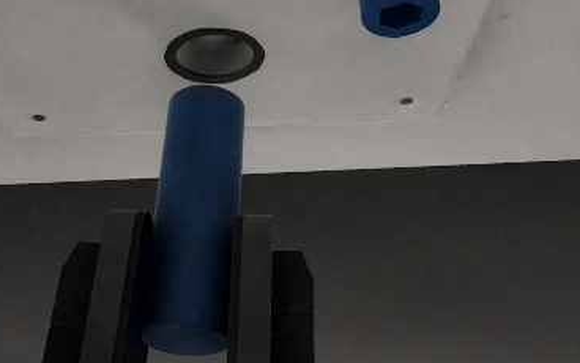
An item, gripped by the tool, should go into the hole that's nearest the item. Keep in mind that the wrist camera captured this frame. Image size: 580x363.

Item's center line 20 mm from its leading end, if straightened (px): (208, 196)
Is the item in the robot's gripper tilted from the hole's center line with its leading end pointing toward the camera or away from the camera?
Away
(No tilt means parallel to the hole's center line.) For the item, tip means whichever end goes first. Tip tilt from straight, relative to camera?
7° away from the camera.
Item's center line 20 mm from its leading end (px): (199, 190)
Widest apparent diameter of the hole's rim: 78 px
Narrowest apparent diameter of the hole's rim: 43 px
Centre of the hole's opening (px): (215, 57)
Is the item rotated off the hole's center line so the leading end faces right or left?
Right
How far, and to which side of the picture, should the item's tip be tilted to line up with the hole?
5° to the left
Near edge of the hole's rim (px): (214, 34)
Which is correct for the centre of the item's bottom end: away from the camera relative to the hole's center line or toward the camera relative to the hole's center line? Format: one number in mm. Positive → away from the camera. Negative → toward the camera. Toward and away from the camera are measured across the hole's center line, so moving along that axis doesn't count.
-1.7
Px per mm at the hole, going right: 4.6
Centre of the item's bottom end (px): (206, 107)
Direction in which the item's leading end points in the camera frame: [0.06, -0.81, 0.58]
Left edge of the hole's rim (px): (175, 58)
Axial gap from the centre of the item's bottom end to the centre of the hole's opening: 13.4 mm
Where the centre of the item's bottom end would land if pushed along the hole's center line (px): (205, 53)
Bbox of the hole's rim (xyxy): [176, 35, 254, 78]
